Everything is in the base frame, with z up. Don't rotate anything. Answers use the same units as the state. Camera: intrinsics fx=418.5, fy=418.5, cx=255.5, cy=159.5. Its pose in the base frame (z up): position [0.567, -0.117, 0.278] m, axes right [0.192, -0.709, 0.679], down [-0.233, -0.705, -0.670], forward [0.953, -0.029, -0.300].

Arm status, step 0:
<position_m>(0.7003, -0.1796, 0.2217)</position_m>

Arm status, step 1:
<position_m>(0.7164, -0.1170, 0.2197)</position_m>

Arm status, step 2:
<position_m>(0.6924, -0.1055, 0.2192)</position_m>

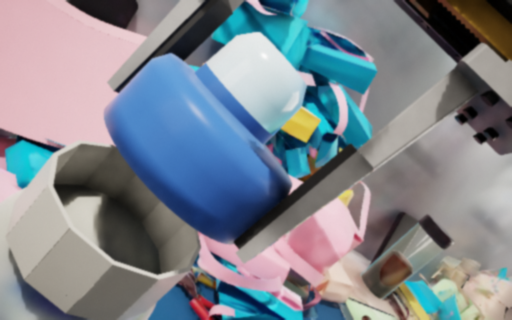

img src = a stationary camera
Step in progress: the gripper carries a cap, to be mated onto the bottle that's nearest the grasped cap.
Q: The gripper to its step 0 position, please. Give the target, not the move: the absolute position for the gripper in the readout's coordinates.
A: (0.7003, -0.1796, 0.2217)
